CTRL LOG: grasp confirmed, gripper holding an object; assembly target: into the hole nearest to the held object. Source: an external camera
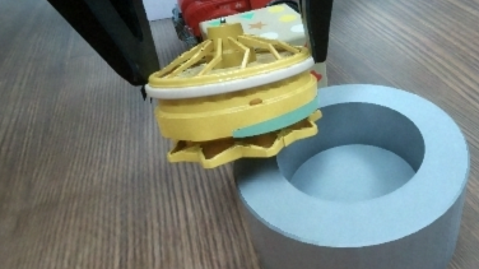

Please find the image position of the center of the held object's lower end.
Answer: (248, 134)
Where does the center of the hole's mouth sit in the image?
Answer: (350, 144)
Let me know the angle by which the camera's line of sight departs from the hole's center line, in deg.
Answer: 49°
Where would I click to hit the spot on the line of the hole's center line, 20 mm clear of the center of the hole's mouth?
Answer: (346, 97)
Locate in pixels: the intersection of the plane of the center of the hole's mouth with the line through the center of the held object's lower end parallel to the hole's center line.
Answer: (255, 157)
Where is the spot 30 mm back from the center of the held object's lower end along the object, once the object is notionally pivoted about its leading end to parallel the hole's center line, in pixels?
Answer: (226, 53)
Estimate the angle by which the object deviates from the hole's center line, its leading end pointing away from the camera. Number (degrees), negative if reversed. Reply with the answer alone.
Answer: -19
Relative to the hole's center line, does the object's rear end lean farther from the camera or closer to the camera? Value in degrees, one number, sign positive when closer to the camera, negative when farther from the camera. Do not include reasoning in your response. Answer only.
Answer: -19
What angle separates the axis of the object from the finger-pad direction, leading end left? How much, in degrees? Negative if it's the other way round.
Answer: 0
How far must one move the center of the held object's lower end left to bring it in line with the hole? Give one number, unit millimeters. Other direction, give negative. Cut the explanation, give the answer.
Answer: -33.3
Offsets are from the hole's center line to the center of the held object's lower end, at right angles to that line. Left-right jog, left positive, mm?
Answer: -33.3 mm
